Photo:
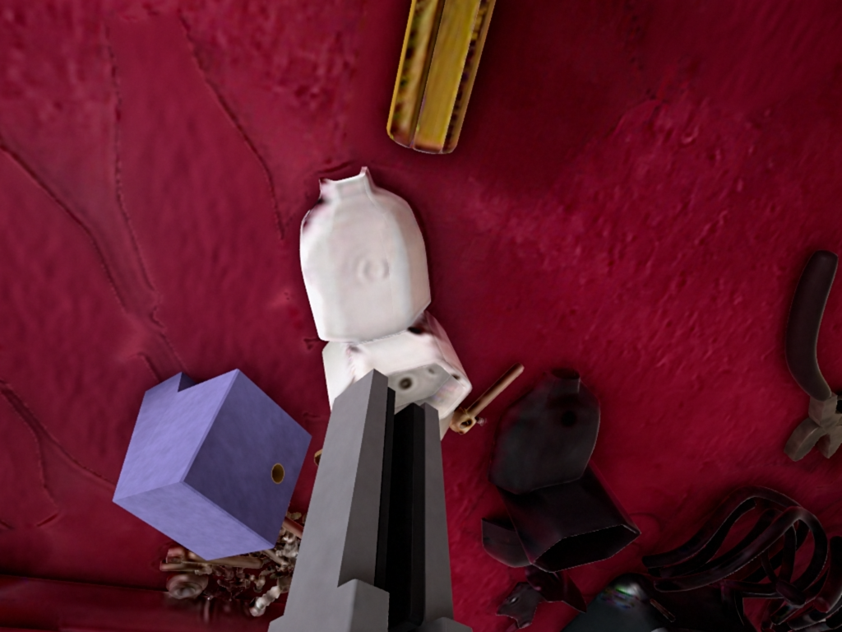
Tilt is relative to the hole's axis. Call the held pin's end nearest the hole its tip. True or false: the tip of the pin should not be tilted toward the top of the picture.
False
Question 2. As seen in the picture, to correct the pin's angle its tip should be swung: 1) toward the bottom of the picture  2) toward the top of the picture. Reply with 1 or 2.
2
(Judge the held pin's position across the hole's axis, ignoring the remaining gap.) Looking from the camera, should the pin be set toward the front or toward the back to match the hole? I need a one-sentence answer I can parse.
It should be set toward the back.
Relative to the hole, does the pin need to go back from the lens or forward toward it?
Back from the lens, 6.6 mm.
